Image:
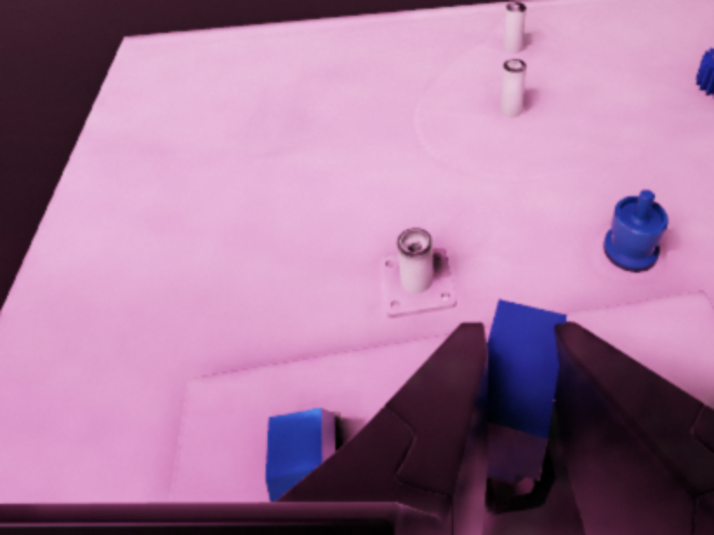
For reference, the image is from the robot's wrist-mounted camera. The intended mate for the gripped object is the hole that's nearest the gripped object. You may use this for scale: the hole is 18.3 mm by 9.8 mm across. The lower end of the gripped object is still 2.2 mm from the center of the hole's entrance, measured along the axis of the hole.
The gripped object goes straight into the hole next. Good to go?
No. Roll the gripped object 27° anticlockwise, as seen from its rear end. Then push it straight in.

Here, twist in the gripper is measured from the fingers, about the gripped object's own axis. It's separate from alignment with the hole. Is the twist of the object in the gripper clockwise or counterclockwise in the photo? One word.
clockwise

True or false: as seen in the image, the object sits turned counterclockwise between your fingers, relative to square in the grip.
False

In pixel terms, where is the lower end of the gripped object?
(512, 435)

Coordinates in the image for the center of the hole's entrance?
(508, 442)

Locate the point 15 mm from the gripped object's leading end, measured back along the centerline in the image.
(517, 397)

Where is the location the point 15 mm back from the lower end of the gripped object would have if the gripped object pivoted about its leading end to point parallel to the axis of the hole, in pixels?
(518, 398)
